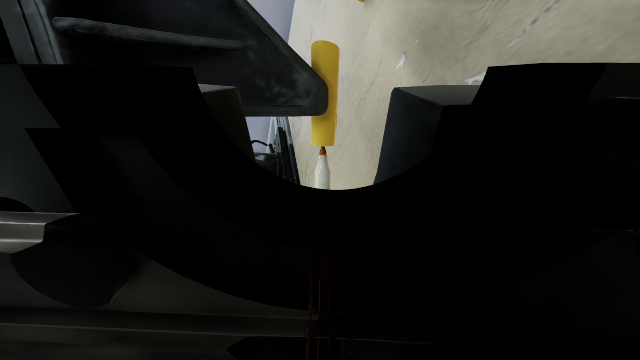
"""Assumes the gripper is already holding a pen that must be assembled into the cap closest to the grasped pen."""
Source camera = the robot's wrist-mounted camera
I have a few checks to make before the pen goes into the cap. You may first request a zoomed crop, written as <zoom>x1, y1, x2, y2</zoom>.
<zoom>280, 130, 380, 230</zoom>
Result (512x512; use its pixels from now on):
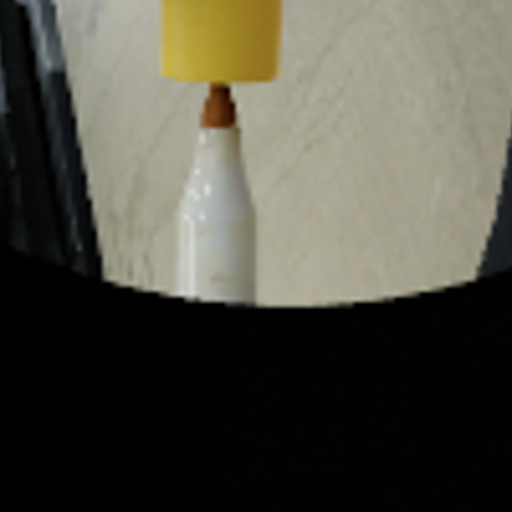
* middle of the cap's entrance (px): (220, 75)
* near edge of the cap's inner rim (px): (220, 83)
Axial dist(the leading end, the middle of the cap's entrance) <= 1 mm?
yes
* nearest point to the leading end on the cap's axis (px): (220, 82)
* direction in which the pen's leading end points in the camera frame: [0.01, -0.96, -0.28]
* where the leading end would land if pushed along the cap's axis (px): (220, 70)
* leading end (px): (220, 77)
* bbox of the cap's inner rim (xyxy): [170, 68, 271, 83]
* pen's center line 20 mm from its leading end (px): (217, 278)
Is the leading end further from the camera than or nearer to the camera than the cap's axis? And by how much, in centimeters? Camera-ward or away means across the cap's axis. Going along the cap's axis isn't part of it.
Can't tell exactly from this view: probably between 0.1 cm further and 1.5 cm further. I'd look again from closer, or from another side.
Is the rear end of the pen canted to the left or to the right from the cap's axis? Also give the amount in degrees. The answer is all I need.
right, 1 degree
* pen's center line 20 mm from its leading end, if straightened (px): (215, 277)
